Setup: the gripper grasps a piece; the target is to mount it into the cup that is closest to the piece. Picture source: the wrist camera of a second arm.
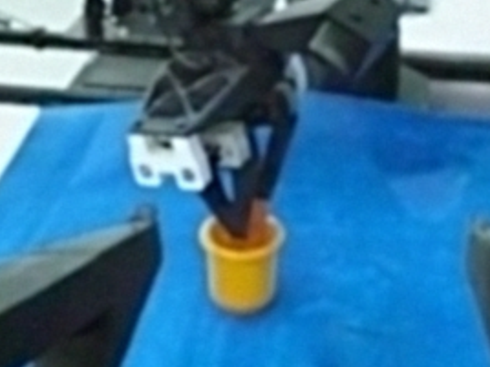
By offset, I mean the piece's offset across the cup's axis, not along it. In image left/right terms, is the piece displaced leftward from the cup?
No
